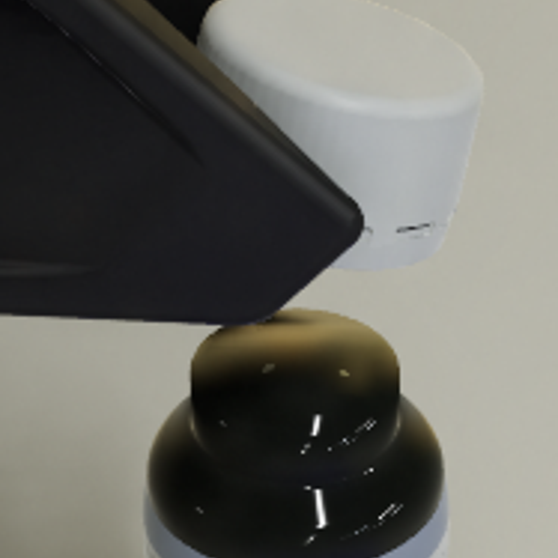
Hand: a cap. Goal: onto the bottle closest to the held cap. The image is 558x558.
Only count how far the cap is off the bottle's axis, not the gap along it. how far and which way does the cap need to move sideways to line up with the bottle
1.2 mm left
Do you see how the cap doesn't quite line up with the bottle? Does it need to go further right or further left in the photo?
It needs to go further left.
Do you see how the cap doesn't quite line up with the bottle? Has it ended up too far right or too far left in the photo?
It's ended up too far right.
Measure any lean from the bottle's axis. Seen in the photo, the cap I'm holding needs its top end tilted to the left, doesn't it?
Yes
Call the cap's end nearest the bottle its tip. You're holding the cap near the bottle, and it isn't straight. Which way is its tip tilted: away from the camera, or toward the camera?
toward
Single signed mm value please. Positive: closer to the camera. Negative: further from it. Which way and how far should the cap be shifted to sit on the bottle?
3.2
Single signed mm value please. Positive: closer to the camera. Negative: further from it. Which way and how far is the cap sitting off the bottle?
-3.2
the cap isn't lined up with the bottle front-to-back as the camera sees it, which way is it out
back, away from the camera
